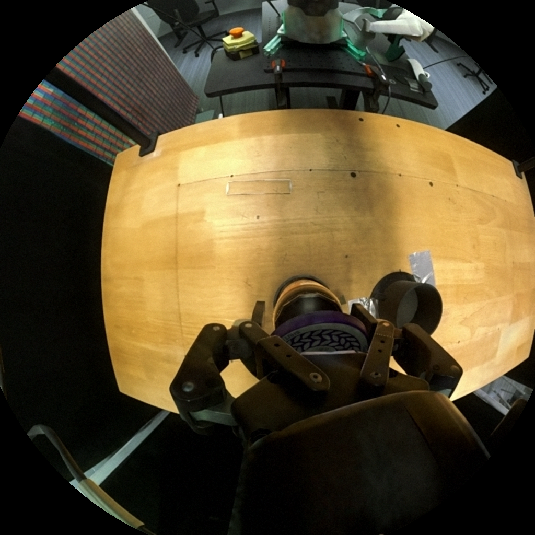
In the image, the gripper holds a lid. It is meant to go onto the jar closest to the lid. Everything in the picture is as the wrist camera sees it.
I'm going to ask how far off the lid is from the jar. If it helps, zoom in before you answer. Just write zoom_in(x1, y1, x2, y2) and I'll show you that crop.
zoom_in(230, 270, 400, 440)
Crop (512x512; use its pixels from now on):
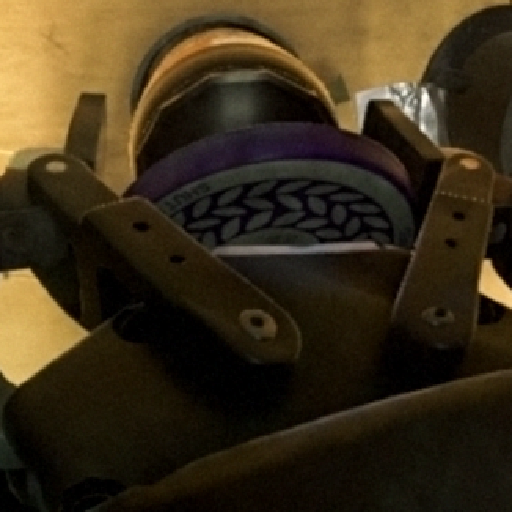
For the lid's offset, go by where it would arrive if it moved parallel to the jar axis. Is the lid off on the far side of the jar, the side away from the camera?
Yes
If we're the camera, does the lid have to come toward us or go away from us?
toward us
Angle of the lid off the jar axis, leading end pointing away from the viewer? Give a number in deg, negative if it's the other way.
-28.9
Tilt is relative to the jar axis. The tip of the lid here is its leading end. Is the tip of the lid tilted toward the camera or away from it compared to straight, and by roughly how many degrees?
Toward the camera, 28.9°
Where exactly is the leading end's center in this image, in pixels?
[262, 239]
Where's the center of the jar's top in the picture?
[244, 180]
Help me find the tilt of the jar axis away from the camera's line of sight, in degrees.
17.3°
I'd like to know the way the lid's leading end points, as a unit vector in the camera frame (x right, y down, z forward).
[0.05, -0.47, 0.88]
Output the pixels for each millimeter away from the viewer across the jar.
3.4
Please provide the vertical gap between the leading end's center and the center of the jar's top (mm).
38 mm
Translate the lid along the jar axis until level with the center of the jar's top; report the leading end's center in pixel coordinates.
[248, 188]
